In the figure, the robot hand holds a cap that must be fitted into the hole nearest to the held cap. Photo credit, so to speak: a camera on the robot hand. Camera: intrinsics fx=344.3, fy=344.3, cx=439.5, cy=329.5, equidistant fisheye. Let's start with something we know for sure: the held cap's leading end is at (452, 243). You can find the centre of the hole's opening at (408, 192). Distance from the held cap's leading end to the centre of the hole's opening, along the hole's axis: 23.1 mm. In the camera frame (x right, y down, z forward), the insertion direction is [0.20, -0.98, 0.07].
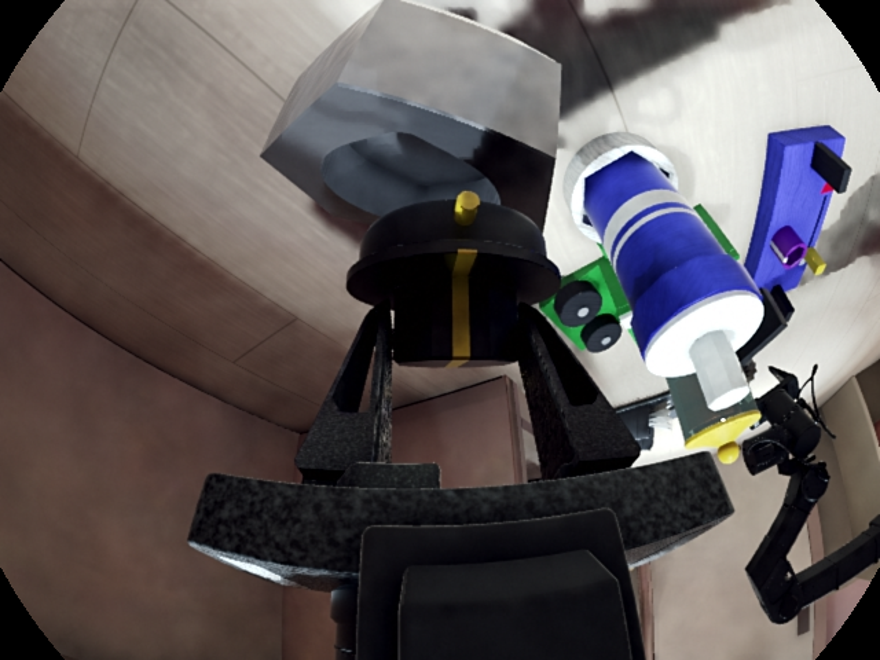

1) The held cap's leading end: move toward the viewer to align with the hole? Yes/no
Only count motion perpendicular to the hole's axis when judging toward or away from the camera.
no
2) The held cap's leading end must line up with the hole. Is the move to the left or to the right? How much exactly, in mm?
left, 22.3 mm
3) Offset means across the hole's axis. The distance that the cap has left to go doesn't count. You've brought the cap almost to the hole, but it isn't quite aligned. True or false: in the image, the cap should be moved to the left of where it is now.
True
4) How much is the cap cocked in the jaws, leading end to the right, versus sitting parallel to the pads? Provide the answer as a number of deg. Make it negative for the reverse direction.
1
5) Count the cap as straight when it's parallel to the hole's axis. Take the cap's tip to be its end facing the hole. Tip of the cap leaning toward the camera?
No
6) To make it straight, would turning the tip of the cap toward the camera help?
Yes
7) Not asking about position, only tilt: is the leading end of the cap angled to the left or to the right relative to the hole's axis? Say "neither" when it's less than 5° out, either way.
left
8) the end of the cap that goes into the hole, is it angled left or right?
left
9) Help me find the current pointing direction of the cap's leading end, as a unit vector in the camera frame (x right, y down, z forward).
[0.00, -0.99, 0.16]
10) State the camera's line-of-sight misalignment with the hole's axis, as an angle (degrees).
65°
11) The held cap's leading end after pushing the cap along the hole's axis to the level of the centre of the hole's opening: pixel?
(463, 191)
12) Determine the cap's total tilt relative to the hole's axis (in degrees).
13°
